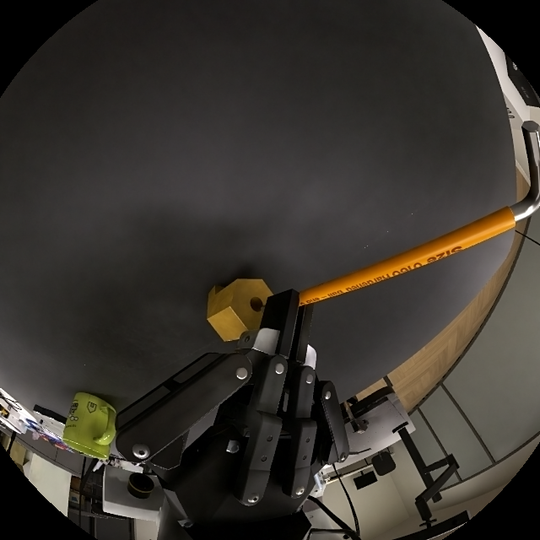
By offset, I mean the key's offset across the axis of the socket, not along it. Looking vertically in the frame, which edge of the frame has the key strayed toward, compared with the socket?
The bottom edge
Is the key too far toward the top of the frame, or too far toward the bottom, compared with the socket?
Too far toward the bottom
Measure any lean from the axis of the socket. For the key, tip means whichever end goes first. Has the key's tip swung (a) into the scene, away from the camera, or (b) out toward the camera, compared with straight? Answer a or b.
a
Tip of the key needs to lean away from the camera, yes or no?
No
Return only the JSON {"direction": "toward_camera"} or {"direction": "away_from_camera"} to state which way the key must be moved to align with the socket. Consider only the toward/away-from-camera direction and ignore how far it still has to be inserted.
{"direction": "away_from_camera"}
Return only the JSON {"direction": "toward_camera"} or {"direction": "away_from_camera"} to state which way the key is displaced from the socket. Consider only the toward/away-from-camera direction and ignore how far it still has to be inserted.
{"direction": "toward_camera"}
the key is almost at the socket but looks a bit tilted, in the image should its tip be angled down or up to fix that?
its tip should be angled down.
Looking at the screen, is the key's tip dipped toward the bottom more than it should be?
No
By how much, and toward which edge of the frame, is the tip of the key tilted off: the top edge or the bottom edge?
4° toward the top edge
